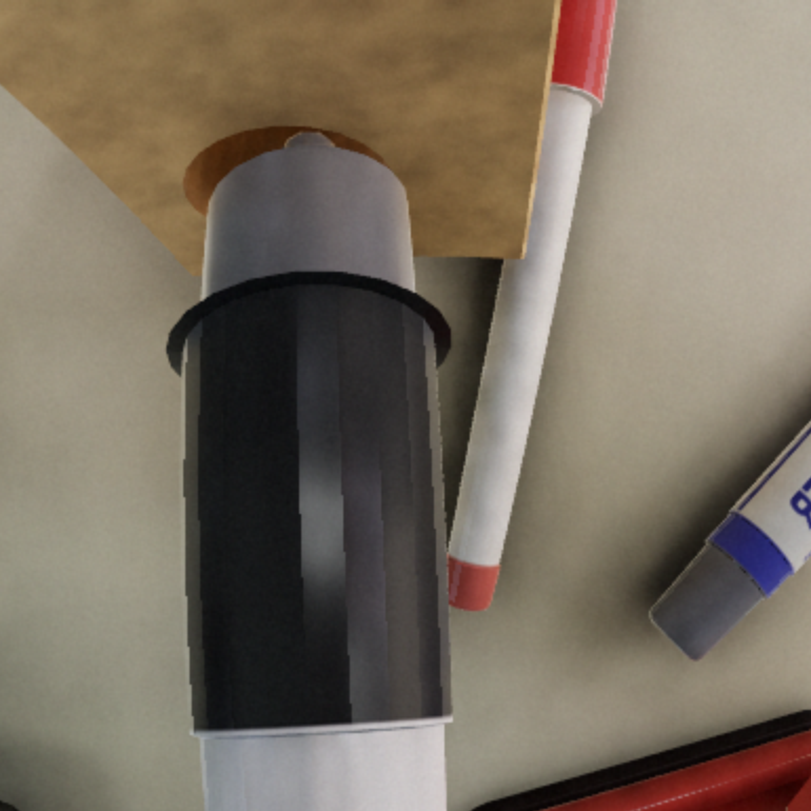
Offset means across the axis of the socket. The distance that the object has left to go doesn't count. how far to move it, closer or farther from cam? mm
farther, 11.4 mm

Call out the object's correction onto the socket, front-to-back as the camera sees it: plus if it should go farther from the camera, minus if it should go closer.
+11.4 mm

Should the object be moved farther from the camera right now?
Yes

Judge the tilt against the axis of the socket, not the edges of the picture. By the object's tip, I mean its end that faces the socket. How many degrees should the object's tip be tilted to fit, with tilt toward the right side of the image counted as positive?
3°

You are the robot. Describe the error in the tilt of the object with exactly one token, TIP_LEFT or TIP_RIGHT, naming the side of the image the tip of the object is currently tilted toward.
TIP_LEFT

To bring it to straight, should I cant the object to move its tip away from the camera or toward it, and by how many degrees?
Tip toward the camera, 8°

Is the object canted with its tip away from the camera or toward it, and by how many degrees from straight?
Tip away from the camera, 8°

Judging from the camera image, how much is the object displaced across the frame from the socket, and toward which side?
1.3 mm toward the right
